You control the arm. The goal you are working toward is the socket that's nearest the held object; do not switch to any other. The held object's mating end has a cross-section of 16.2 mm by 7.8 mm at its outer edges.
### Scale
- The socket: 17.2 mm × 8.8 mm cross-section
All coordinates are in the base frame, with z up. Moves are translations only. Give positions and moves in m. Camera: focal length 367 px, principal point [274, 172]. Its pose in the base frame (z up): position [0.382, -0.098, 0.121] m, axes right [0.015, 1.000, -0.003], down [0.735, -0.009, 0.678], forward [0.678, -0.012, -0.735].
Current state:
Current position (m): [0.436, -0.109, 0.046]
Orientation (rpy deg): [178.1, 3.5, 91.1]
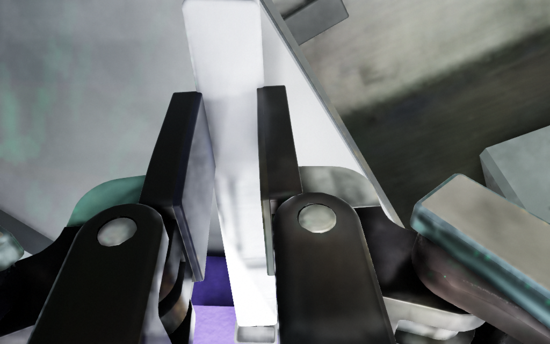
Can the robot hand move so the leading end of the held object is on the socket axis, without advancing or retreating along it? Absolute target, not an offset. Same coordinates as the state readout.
[0.436, -0.110, 0.048]
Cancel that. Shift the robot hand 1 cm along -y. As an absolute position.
[0.436, -0.119, 0.046]
